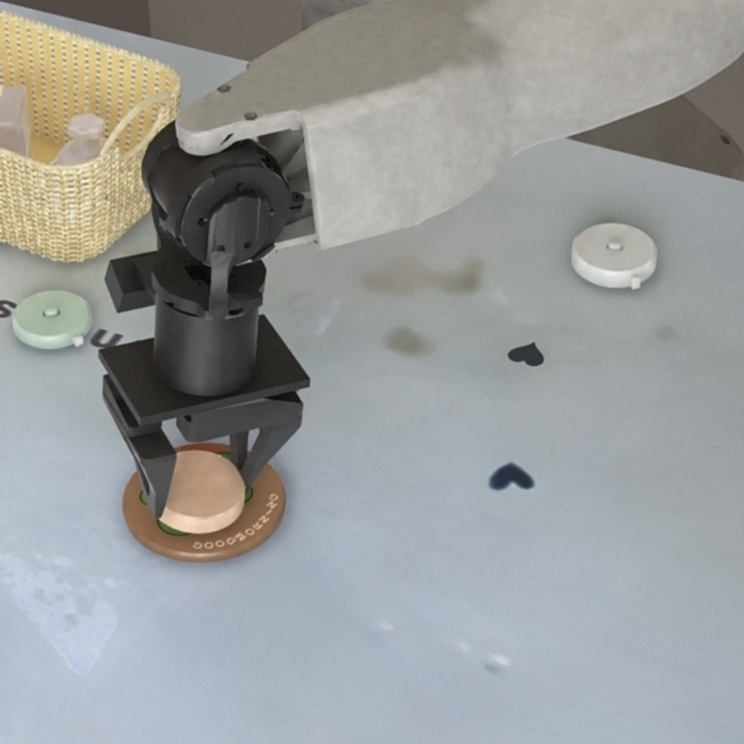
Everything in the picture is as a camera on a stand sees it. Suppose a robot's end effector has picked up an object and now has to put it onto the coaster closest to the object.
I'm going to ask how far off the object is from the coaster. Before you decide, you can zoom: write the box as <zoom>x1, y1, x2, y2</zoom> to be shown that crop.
<zoom>0, 320, 330, 650</zoom>
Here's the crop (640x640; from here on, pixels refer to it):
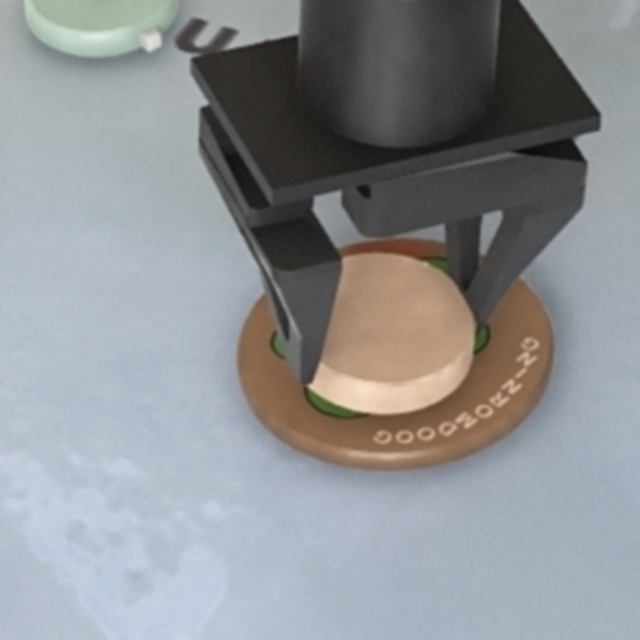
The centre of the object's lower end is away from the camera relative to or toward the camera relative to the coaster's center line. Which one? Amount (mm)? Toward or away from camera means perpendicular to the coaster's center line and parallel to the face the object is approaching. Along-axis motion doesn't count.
toward, 8.5 mm
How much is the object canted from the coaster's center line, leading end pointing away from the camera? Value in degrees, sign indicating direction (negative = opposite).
3
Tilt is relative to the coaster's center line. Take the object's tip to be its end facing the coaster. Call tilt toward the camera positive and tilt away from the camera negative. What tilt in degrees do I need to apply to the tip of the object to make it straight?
+3°
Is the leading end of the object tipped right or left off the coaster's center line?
left
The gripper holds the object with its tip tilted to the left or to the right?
The tip is tilted to the left.
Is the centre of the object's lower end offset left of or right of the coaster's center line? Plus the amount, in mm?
left, 5.0 mm
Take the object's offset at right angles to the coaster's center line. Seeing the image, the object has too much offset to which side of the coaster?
The left
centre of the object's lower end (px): (379, 349)
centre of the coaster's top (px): (395, 342)
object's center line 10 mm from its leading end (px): (381, 326)
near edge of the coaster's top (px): (402, 454)
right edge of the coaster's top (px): (553, 331)
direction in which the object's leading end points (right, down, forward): [-0.12, 0.73, 0.67]
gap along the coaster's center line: 5.8 mm
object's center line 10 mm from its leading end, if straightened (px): (377, 325)
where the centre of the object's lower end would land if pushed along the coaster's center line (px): (380, 362)
